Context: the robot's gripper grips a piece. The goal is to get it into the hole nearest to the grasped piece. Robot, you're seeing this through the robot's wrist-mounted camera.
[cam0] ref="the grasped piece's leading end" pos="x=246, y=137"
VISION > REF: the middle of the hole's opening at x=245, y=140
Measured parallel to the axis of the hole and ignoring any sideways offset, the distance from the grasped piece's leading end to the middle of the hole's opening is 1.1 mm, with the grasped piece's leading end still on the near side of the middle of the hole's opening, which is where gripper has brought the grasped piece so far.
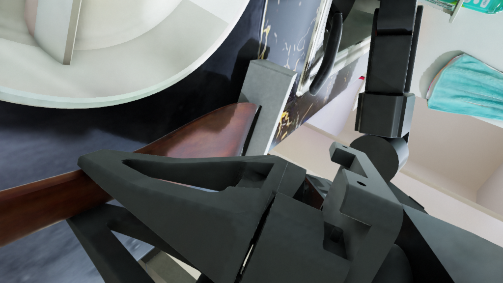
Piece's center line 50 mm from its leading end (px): x=225, y=145
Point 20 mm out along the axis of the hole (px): x=240, y=146
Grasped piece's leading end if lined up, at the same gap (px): x=245, y=140
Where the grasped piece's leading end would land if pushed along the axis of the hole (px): x=246, y=137
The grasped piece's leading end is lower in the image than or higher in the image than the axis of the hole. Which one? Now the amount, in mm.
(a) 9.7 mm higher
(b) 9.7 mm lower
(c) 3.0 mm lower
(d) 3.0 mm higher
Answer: d
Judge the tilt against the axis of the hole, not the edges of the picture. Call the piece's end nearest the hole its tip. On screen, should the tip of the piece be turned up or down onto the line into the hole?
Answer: up
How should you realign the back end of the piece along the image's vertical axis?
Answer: Tilt it down
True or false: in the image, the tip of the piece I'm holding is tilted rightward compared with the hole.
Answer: True
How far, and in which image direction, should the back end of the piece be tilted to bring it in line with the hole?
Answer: 6° to the right
